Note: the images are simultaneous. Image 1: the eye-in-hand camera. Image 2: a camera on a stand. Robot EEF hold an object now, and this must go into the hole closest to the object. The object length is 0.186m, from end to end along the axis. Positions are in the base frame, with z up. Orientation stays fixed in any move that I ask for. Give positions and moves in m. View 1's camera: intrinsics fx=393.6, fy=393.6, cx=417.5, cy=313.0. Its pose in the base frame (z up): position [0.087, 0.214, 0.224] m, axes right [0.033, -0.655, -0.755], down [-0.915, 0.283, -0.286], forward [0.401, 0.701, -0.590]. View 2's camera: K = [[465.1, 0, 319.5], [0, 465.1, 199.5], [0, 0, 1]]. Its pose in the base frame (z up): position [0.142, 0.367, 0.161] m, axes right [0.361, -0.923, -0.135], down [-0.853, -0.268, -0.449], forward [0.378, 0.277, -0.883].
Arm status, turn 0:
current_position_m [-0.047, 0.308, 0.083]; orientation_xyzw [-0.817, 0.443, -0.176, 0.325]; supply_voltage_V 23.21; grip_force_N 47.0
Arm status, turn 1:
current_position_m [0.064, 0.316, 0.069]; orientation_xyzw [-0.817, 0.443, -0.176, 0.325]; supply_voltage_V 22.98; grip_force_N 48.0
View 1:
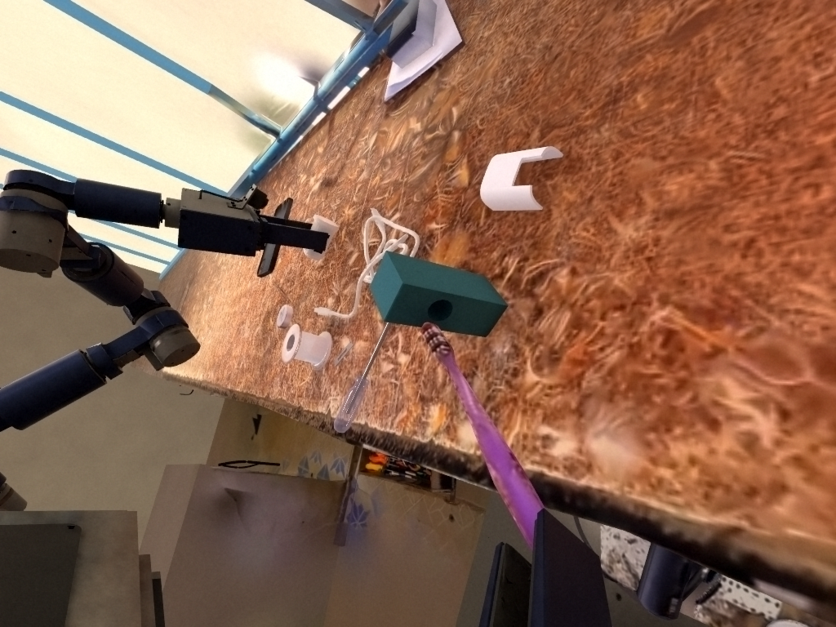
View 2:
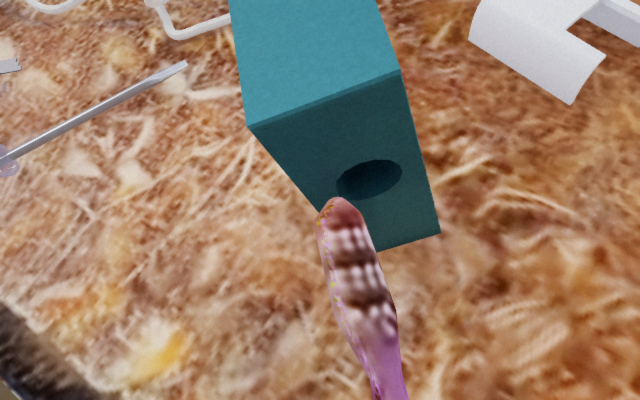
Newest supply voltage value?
22.98 V
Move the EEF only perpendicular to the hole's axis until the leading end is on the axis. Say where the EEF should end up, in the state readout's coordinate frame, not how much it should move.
[0.069, 0.308, 0.061]
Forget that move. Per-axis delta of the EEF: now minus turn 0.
[0.111, 0.008, -0.014]
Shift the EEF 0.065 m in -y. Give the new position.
[0.064, 0.251, 0.069]
